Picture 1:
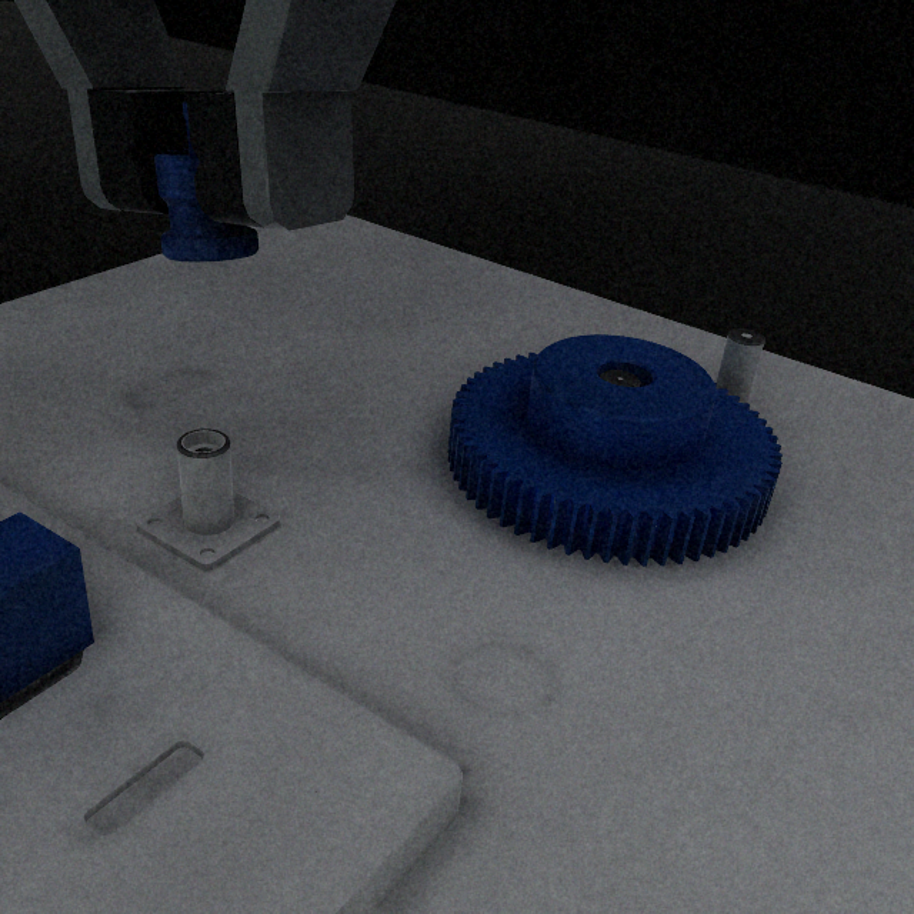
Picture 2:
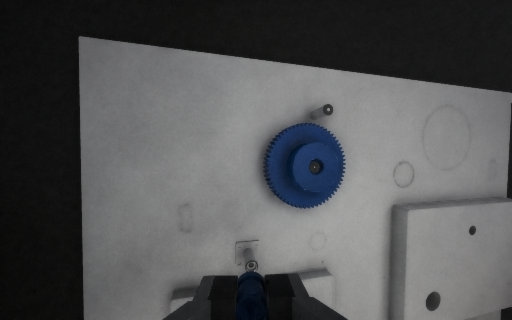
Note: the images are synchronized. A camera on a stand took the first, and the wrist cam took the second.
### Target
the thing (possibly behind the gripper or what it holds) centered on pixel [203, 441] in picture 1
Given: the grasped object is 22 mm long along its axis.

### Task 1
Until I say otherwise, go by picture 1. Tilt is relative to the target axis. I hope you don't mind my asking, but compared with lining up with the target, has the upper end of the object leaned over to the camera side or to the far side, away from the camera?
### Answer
Far side
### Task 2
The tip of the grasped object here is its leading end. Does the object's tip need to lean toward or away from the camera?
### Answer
It needs to lean away from the camera.
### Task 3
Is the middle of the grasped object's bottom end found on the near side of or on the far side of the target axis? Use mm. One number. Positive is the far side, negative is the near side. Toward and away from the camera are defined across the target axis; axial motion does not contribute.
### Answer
10.4
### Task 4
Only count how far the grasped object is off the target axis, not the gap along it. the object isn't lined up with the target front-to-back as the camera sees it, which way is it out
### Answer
back, away from the camera
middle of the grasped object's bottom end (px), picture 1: (211, 254)
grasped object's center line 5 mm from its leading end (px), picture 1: (207, 221)
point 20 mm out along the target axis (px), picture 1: (196, 326)
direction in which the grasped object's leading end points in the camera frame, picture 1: [0.01, 0.93, 0.38]
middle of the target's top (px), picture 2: (251, 267)
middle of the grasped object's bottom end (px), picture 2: (250, 286)
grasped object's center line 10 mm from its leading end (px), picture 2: (250, 302)
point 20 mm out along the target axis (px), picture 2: (259, 291)
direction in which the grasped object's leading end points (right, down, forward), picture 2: [-0.04, 0.06, 1.00]
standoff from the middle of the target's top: 27.2 mm
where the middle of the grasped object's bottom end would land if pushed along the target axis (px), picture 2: (242, 254)
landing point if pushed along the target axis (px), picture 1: (219, 408)
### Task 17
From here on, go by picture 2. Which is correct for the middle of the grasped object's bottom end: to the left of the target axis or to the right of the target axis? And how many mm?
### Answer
3.3 mm left
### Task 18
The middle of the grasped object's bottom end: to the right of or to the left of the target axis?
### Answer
left
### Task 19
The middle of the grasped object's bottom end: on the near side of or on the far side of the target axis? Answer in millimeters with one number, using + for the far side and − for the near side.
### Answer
-10.3
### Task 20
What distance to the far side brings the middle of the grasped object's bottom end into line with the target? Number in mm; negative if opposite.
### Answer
10.3
